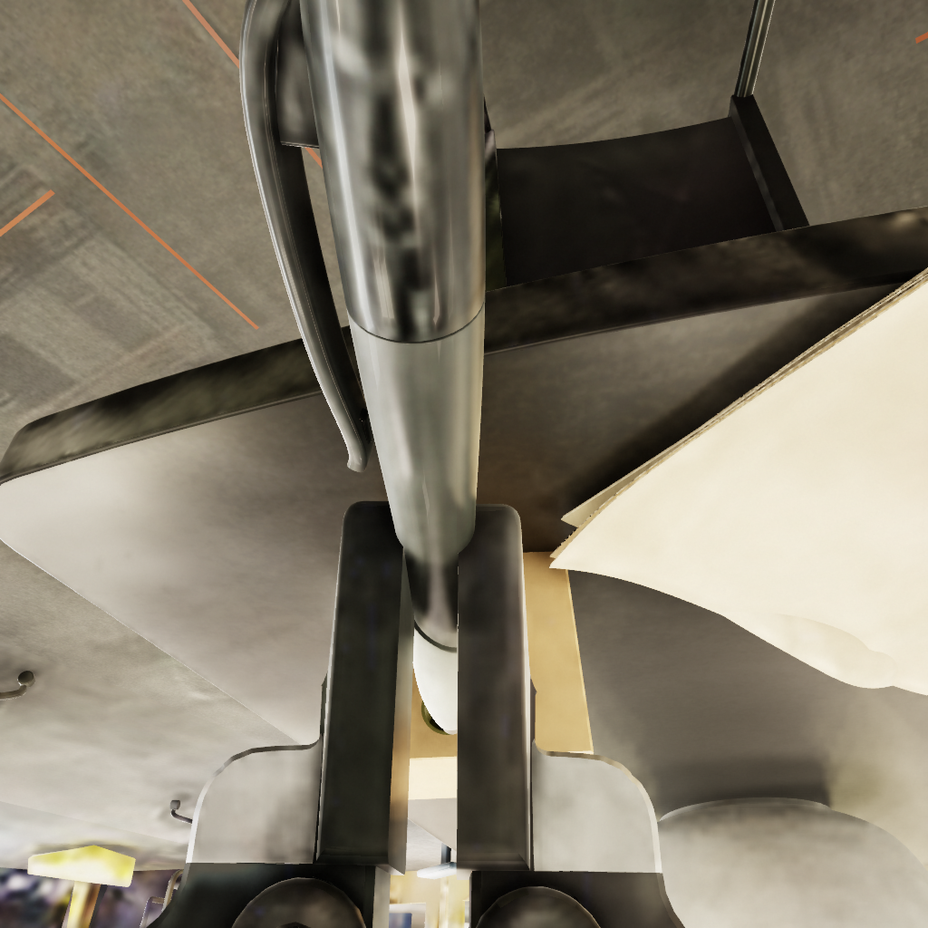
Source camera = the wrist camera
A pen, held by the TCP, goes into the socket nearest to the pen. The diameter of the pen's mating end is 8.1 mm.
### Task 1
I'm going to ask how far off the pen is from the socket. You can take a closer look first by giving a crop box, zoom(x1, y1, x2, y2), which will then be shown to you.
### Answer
zoom(350, 640, 530, 820)
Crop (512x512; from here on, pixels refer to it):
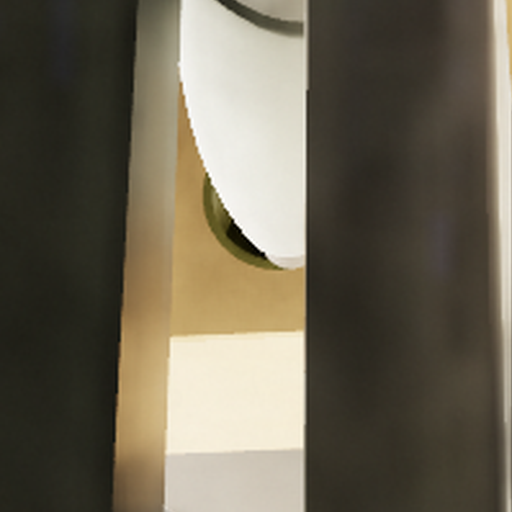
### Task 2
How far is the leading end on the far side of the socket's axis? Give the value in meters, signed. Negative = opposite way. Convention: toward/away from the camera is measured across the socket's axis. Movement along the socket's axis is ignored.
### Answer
-0.0057
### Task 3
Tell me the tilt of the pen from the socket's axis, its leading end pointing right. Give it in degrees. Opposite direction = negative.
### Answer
0
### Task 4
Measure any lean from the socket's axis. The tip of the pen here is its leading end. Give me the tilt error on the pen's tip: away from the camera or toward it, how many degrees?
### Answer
Away from the camera, 3°
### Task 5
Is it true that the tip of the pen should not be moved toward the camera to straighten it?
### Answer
No
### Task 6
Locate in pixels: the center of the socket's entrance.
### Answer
[279, 192]
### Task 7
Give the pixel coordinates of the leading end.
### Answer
[290, 241]
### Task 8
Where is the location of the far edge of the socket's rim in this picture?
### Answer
[273, 127]
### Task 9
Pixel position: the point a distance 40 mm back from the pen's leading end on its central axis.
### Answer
[273, 34]
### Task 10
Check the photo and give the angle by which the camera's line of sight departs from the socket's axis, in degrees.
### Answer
20 deg
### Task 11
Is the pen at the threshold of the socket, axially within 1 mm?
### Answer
No
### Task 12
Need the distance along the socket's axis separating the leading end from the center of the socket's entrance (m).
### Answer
0.0059 m
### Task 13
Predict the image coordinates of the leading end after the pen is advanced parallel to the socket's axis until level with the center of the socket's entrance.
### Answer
[293, 268]
